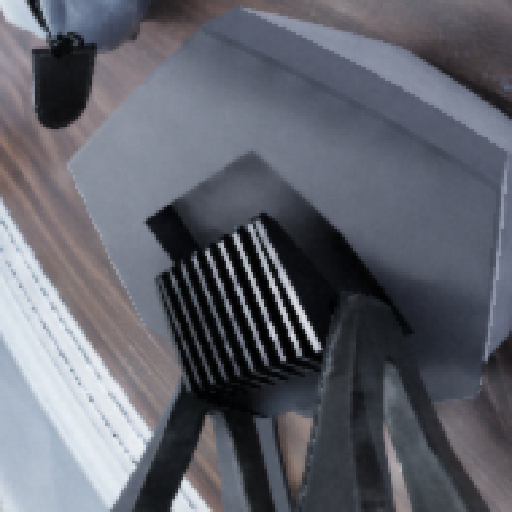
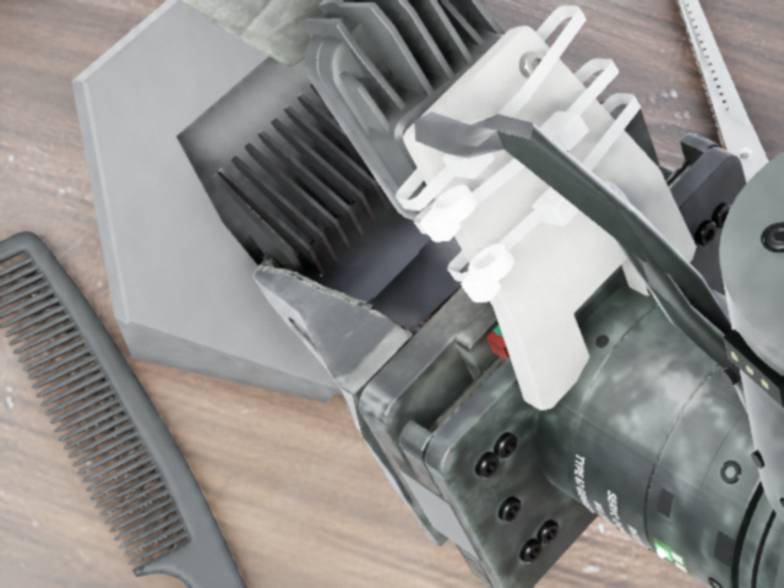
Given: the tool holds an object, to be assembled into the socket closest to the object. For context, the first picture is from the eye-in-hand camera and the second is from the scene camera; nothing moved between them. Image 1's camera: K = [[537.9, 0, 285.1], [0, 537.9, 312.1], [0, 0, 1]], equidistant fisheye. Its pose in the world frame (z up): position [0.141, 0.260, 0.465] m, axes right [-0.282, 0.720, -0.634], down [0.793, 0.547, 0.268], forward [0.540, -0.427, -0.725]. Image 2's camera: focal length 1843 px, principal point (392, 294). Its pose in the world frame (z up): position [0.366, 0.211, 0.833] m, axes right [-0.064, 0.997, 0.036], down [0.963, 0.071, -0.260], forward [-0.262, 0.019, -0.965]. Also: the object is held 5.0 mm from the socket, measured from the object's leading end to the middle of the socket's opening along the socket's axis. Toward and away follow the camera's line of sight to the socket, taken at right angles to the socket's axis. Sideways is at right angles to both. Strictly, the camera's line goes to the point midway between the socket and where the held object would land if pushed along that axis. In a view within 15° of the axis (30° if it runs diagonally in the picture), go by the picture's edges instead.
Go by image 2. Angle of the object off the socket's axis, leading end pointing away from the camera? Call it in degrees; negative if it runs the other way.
-2
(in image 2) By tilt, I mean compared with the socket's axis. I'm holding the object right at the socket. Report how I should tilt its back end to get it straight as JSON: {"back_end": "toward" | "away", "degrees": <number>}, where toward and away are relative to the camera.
{"back_end": "toward", "degrees": 2}
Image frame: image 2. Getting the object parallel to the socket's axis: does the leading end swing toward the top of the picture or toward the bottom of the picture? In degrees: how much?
up, 6°
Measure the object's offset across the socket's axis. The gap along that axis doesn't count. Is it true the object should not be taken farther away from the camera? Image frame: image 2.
Yes
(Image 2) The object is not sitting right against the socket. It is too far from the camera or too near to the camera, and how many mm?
Too far from the camera, by 5.9 mm.
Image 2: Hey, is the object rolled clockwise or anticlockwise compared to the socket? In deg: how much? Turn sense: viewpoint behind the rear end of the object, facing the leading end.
anticlockwise, 1°
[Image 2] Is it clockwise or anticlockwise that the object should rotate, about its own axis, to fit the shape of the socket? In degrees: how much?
clockwise, 1°
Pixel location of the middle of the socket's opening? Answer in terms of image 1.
(266, 276)
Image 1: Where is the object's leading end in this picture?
(275, 321)
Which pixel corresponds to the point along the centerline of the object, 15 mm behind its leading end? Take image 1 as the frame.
(251, 362)
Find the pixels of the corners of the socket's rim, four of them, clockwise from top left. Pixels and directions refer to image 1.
(135, 227), (268, 139), (416, 335), (265, 367)
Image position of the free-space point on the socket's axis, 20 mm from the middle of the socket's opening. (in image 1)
(229, 334)
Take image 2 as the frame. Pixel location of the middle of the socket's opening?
(306, 165)
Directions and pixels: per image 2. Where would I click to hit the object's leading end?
(327, 202)
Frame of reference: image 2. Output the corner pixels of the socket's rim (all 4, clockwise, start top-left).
(161, 148), (315, 15), (442, 181), (297, 313)
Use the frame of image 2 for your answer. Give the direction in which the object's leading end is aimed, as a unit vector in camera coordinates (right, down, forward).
[-0.40, -0.02, 0.92]
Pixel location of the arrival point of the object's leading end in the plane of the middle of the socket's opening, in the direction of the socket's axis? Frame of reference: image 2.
(321, 201)
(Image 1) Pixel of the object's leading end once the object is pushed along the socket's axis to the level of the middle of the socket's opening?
(282, 307)
